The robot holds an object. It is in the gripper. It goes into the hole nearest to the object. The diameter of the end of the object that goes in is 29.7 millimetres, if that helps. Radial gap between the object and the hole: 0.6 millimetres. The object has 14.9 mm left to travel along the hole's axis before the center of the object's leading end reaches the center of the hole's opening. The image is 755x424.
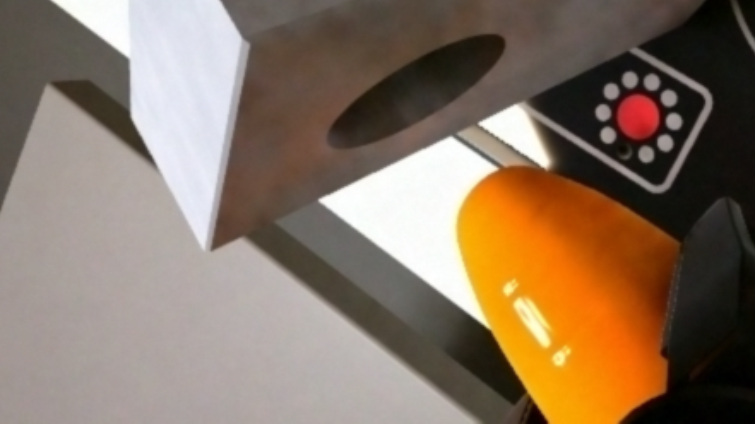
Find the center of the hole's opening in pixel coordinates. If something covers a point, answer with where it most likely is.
(419, 92)

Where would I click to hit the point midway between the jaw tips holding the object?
(664, 338)

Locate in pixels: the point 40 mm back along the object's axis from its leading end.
(649, 361)

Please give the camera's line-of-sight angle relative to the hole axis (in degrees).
74°

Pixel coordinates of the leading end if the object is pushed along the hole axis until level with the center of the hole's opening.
(431, 111)

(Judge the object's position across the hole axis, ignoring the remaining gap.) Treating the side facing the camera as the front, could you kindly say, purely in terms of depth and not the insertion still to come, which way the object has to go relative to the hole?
Toward the front

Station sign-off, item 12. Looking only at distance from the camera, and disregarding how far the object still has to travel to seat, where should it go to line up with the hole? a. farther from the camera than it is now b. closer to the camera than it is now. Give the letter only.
b

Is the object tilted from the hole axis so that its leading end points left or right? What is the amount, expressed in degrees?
Left, 12°

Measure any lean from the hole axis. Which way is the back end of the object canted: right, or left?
It's canted right.
